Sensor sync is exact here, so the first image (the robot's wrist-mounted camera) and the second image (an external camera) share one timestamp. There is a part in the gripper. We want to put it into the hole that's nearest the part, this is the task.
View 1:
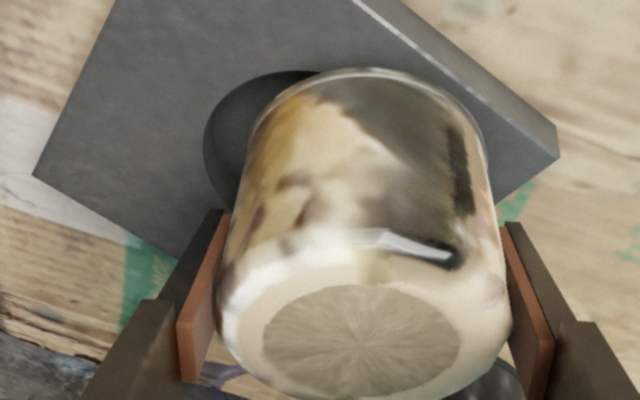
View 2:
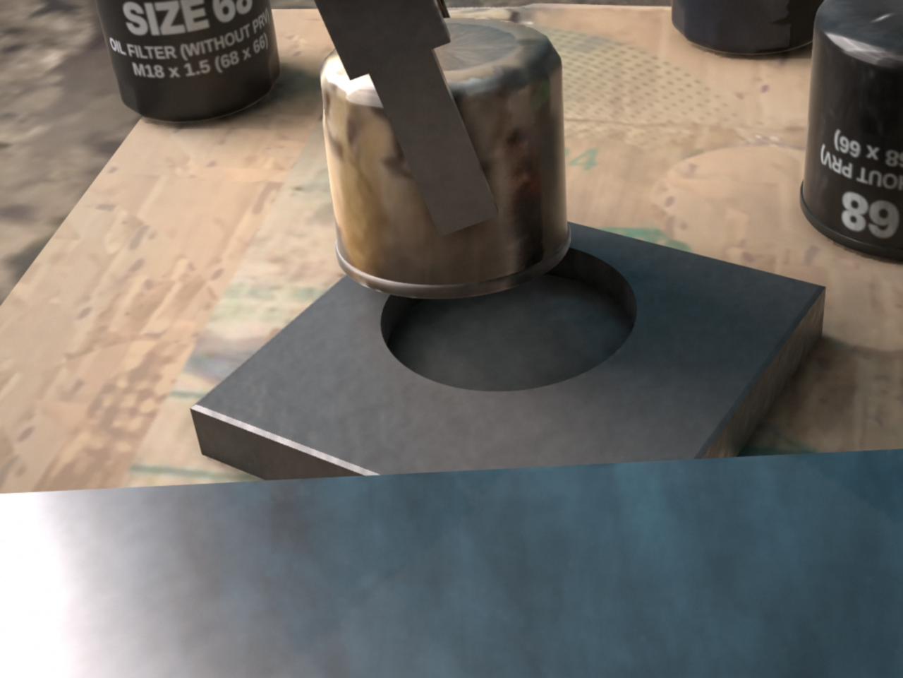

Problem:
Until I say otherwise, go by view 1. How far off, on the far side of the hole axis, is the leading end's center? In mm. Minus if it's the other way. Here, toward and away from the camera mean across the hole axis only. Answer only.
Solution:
-16.9
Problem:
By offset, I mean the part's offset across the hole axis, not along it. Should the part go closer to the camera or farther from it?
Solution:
Farther
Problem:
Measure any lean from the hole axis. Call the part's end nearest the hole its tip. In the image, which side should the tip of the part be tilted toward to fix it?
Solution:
Right
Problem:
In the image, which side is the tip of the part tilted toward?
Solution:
Left
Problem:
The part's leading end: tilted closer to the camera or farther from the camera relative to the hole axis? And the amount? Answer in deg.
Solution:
0°
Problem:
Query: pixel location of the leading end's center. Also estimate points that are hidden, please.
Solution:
[363, 166]
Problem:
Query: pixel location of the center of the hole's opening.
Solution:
[312, 172]
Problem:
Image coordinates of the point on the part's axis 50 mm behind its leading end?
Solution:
[360, 308]
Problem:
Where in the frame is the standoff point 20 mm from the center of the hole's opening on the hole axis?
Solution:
[299, 214]
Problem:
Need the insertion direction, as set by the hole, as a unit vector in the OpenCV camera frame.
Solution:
[0.19, -0.66, 0.73]
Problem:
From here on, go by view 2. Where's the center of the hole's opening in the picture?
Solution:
[507, 311]
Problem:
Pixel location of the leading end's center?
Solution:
[453, 249]
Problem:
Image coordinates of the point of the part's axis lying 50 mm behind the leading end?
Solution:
[440, 83]
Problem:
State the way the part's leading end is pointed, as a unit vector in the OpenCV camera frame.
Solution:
[0.07, 0.87, 0.48]
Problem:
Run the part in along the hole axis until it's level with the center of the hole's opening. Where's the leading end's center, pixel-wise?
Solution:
[456, 281]
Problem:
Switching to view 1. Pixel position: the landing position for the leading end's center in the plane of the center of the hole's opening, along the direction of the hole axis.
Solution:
[369, 143]
